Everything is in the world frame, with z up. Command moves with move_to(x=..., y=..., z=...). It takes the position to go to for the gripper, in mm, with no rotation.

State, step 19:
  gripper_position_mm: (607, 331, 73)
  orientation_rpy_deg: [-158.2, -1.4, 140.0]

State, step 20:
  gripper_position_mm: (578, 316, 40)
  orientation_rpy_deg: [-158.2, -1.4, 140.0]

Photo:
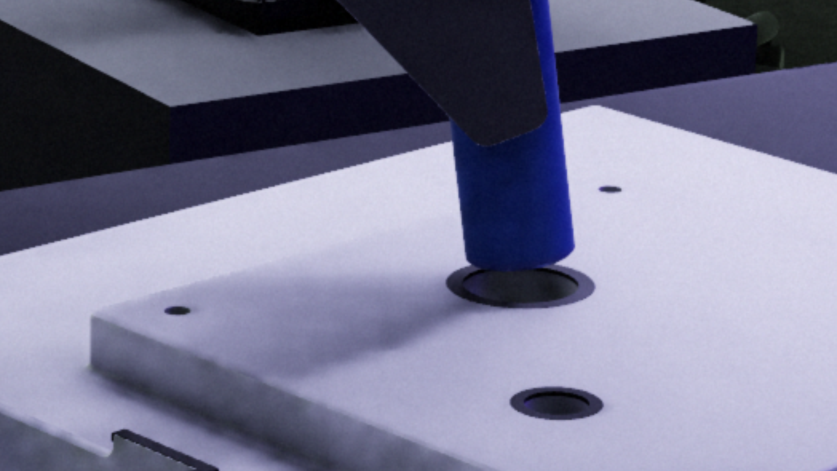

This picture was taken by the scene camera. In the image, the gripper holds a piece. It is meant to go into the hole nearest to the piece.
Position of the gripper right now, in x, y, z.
(578, 316, 40)

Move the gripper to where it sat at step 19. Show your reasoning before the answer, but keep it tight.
Now at (578, 316, 40)
Move by (29, 15, 33)
x: 578 + 29 = 607
y: 316 + 15 = 331
z: 40 + 33 = 73
Final answer: move_to(x=607, y=331, z=73)

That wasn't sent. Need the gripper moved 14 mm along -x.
move_to(x=564, y=316, z=40)
